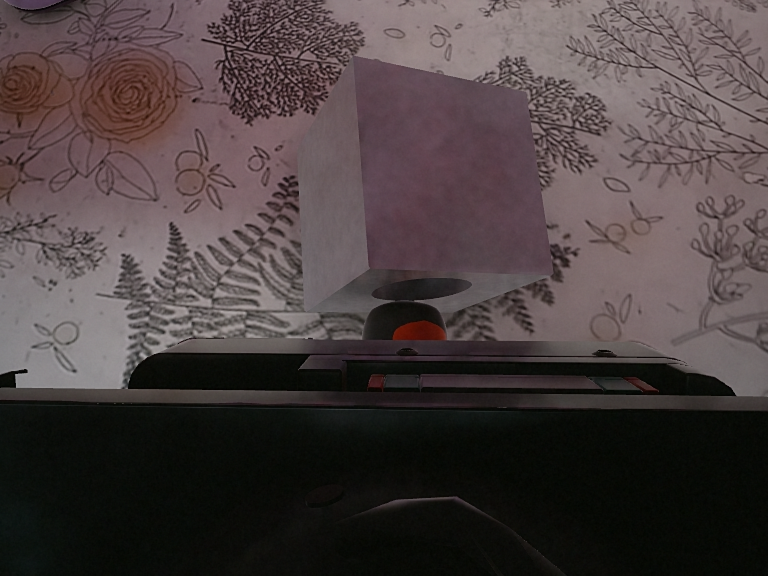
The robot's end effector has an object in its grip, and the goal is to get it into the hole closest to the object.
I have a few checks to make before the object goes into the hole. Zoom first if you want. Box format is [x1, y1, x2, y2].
[270, 140, 540, 410]
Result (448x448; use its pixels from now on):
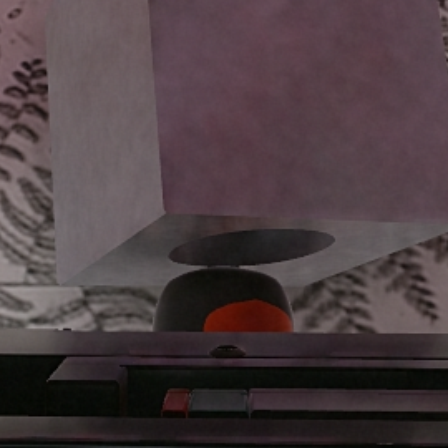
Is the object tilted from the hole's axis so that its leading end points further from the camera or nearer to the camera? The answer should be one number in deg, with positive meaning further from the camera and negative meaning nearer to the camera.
1.7
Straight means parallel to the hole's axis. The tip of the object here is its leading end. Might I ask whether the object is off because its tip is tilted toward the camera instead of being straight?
No
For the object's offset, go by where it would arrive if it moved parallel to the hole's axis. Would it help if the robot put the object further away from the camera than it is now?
No
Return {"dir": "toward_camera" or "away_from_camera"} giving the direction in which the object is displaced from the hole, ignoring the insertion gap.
{"dir": "away_from_camera"}
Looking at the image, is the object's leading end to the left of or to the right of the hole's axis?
left
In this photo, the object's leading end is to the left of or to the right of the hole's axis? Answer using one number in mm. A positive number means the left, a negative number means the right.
4.9
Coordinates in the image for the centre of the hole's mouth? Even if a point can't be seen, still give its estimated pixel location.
(251, 249)
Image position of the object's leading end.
(222, 270)
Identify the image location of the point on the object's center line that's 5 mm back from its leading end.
(222, 300)
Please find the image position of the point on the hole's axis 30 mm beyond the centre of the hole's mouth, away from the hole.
(269, 440)
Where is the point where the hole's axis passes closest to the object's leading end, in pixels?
(252, 264)
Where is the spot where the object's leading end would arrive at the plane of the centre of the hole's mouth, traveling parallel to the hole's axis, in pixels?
(220, 255)
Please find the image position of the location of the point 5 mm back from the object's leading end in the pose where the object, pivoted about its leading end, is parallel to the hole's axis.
(224, 300)
